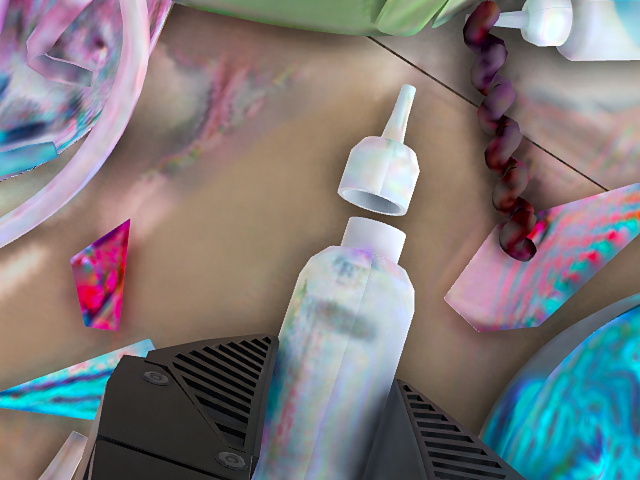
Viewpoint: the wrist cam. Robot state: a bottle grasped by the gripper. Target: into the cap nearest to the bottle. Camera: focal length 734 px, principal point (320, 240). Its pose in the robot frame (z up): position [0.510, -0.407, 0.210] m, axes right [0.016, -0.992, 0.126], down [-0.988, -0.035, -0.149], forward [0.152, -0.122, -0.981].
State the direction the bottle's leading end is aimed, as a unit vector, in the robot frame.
[0.95, -0.30, 0.03]
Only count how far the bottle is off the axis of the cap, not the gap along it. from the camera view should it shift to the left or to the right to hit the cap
to the left
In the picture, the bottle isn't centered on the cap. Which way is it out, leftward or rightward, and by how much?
Rightward, 3.6 mm
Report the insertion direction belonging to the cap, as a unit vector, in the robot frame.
[0.95, -0.30, 0.00]
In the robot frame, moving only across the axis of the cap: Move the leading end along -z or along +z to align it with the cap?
-z
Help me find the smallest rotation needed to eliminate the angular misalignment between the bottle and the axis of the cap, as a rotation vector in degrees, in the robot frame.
[0, 2, 0]
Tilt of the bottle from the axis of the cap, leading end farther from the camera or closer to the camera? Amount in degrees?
closer, 2°
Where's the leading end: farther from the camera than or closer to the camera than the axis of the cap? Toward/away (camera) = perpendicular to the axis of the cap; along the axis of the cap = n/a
closer
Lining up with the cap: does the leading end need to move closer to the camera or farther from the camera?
farther
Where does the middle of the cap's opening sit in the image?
(371, 201)
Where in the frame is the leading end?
(377, 227)
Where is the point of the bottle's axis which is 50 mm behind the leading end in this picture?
(317, 413)
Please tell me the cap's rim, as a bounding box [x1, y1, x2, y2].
[342, 189, 401, 213]
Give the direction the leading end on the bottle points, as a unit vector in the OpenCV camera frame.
[0.31, -0.94, 0.15]
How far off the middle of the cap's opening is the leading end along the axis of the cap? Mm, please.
8.0 mm
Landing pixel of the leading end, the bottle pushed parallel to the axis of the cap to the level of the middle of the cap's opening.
(386, 199)
